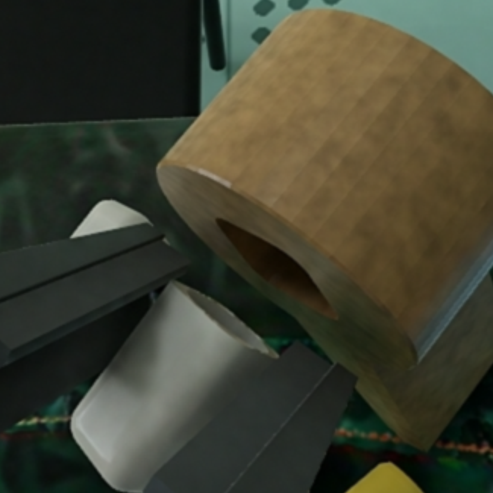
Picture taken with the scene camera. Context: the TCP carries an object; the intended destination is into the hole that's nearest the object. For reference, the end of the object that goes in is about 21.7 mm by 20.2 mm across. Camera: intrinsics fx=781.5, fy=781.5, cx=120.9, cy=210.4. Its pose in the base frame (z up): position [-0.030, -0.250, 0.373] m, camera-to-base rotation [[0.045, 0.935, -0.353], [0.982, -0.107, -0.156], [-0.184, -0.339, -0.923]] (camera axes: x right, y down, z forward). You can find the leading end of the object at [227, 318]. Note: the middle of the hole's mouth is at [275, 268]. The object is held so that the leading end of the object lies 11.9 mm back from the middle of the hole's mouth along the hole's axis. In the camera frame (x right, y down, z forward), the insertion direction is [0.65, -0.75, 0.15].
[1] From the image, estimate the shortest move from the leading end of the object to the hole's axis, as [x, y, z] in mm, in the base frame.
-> [1.3, 1.4, 4.6]
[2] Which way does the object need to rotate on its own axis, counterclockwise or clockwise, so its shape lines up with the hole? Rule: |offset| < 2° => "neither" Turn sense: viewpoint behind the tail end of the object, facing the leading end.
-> counterclockwise
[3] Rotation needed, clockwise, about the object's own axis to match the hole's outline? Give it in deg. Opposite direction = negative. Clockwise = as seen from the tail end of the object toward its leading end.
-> -7.5
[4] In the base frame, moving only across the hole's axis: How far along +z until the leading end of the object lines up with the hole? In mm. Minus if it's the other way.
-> +4.6
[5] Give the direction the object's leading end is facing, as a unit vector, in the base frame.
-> [-0.70, 0.67, 0.26]
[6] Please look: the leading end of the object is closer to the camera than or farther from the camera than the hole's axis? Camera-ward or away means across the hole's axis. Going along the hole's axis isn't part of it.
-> farther
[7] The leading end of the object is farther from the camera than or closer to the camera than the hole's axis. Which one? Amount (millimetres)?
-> farther, 4.8 mm
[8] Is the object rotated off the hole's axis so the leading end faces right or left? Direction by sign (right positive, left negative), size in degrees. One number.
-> -2.6
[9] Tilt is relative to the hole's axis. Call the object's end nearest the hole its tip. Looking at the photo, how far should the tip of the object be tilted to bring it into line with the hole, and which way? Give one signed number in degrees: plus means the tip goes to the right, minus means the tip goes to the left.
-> 2.6°
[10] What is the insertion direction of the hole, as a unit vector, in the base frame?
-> [-0.72, 0.69, 0.00]
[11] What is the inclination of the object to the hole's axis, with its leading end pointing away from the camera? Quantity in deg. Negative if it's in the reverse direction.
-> -14.9
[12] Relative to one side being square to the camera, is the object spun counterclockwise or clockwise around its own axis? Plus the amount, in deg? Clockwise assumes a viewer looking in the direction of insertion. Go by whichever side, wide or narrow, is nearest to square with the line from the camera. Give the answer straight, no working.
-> counterclockwise, 31.7°
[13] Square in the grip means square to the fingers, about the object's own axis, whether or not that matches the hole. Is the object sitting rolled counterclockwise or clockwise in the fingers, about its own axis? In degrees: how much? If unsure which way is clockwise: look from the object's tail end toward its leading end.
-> counterclockwise, 22.5°
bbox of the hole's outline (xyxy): [215, 218, 337, 319]
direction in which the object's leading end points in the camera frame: [0.58, -0.81, -0.10]
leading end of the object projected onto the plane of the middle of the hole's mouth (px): [267, 269]
